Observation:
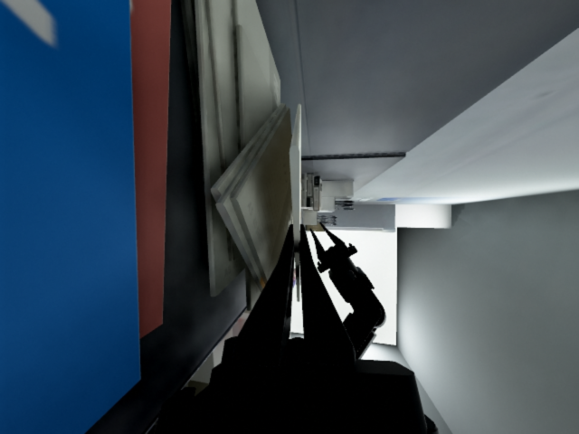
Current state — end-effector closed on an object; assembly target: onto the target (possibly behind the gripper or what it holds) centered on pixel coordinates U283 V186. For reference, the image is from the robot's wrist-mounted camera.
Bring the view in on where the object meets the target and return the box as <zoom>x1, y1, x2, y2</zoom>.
<zoom>20, 104, 350, 434</zoom>
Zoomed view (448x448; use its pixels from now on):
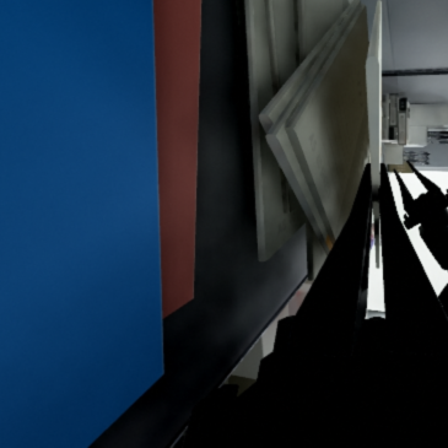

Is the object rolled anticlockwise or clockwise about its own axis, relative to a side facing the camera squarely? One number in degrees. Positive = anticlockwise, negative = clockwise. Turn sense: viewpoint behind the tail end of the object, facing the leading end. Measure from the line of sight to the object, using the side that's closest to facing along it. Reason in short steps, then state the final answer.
Across its leading end, its midline runs from (373, 13) to (378, 170)
Square to the camera, that would run from (375, 19) to (377, 188)
So it's rolled about 27° anticlockwise
So: 27

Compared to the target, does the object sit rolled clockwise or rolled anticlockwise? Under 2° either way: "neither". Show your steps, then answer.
Across its leading end, its midline runs from (373, 13) to (378, 170)
Matched to the target, that would run from (373, 15) to (378, 166)
So it's rolled about 5° clockwise
So: clockwise

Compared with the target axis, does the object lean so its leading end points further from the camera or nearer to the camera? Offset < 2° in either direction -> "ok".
nearer

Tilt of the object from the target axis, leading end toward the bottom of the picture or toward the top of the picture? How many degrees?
down, 1°

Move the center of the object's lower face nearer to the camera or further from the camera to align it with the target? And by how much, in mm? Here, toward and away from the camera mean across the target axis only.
Unclear from this view: somewhere between 13.0 mm nearer and 9.0 mm further. A closer look or another angle would help.

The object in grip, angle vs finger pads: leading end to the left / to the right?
left
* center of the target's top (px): (357, 112)
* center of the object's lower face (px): (376, 109)
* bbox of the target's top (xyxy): [293, 3, 374, 263]
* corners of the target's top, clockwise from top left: (366, 3), (374, 107), (345, 263), (293, 128)
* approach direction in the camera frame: [-0.99, -0.02, 0.16]
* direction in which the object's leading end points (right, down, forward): [-1.00, 0.01, 0.08]
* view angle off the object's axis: 88°
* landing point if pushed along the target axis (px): (358, 109)
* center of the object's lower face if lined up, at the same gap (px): (375, 111)
